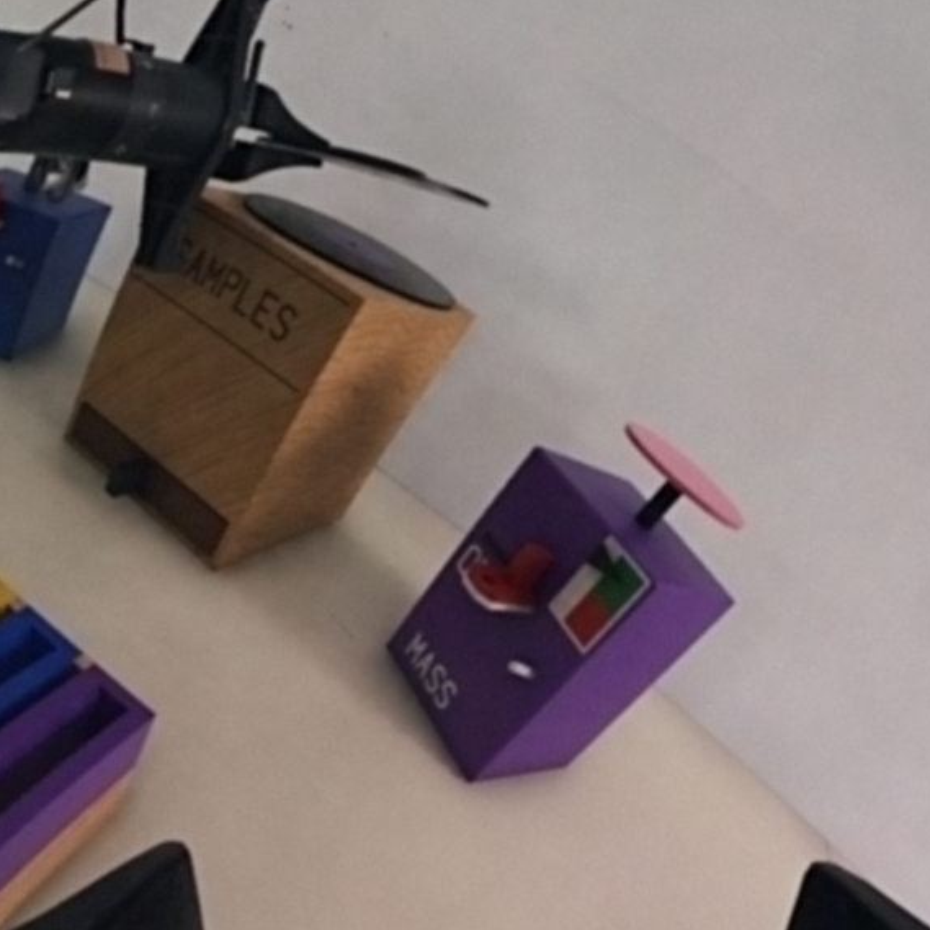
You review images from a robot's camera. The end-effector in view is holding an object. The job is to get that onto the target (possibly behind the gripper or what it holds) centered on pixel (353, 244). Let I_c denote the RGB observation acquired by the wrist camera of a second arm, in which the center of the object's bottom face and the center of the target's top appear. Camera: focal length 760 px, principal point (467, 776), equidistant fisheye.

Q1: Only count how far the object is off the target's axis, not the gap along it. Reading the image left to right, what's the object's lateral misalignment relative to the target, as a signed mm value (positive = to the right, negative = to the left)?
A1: -15 mm

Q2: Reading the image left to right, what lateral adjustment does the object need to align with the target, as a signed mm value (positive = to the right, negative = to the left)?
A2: +15 mm

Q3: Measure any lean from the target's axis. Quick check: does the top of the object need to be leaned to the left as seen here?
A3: No.

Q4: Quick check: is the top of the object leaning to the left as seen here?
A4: Yes.

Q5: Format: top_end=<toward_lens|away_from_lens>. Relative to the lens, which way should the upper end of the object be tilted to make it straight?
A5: top_end=toward_lens

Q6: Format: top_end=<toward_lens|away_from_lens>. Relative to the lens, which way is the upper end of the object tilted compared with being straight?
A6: top_end=away_from_lens
